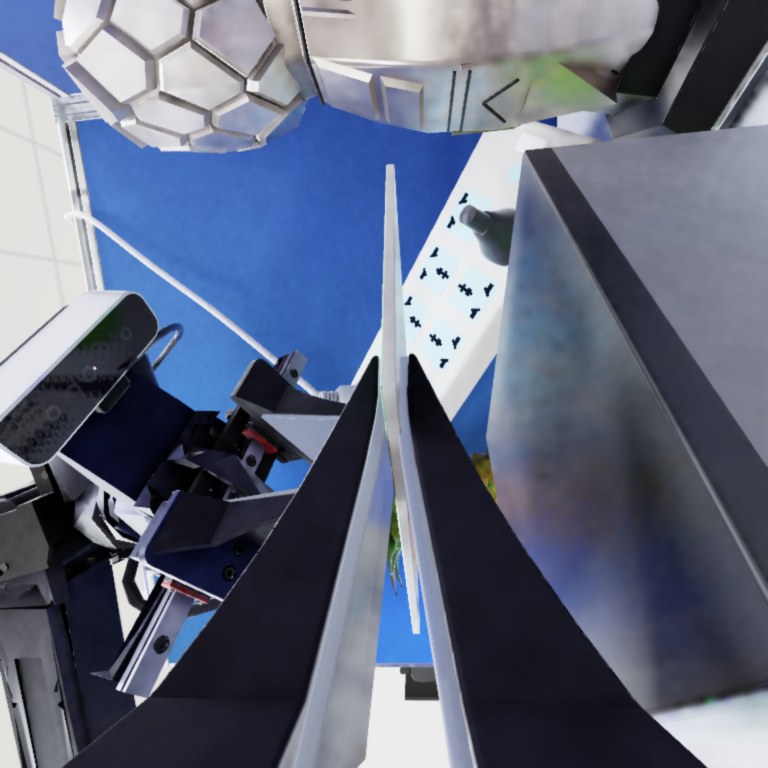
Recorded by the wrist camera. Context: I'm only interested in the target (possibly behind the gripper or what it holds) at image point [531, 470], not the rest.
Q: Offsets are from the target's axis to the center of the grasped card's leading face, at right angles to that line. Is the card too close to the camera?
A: Yes.
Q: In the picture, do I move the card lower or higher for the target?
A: Move it lower in the picture.
